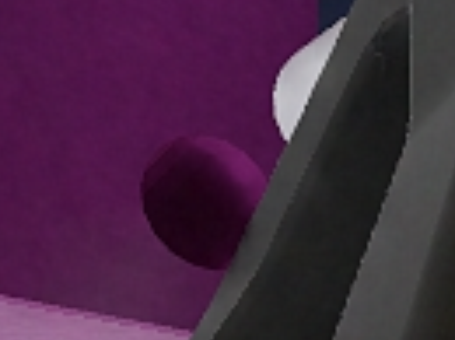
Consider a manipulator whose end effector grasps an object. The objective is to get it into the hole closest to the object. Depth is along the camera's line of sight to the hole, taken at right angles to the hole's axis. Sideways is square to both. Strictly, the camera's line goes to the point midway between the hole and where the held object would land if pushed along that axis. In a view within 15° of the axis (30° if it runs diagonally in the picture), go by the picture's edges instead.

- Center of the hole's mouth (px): [209, 201]
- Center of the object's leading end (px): [335, 109]
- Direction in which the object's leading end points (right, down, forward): [-0.56, 0.40, 0.73]
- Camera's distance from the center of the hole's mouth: 18.3 cm
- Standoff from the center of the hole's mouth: 20 mm
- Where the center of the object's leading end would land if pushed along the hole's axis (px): [230, 208]
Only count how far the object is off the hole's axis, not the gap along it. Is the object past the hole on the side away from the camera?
Yes
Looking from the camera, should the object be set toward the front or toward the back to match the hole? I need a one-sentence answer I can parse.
It should be set toward the front.
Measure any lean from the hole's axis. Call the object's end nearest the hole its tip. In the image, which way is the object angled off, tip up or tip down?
Tip up
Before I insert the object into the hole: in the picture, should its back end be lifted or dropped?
Lifted
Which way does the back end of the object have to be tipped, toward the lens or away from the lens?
Away from the lens
